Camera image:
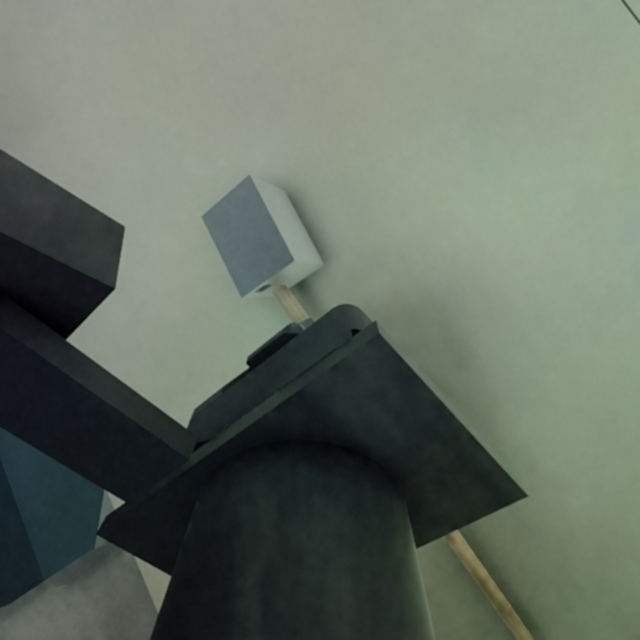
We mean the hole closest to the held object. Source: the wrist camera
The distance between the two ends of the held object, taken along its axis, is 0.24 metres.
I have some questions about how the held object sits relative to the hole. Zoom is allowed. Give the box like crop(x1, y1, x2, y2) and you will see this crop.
crop(230, 240, 330, 340)
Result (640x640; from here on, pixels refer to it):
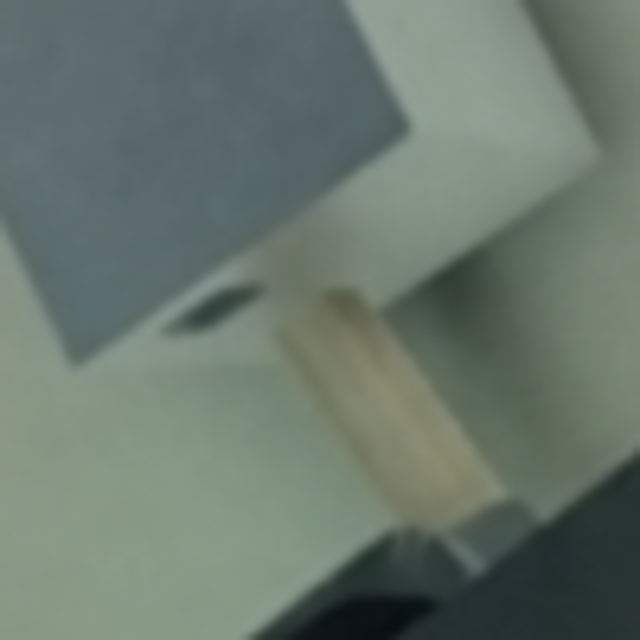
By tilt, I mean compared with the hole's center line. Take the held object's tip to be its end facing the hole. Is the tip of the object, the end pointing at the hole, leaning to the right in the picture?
No
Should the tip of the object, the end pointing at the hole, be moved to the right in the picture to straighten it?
Yes
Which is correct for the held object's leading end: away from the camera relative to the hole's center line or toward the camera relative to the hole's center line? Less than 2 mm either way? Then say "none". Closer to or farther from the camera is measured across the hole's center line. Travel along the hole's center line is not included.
away
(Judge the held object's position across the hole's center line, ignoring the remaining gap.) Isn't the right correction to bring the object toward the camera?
Yes
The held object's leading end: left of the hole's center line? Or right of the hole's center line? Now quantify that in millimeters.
7 mm right
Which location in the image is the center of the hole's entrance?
(213, 310)
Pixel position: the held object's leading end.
(311, 312)
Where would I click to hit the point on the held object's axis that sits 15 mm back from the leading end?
(414, 458)
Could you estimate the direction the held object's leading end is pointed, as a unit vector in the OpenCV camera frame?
[-0.57, -0.81, 0.15]
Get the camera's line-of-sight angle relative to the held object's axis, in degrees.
74.1
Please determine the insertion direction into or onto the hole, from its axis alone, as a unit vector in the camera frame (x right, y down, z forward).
[-0.46, -0.88, 0.13]
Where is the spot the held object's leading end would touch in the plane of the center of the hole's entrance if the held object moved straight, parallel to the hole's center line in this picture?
(298, 287)
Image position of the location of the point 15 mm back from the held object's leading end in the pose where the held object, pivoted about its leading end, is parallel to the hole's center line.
(392, 471)
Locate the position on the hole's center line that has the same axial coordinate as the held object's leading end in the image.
(226, 336)
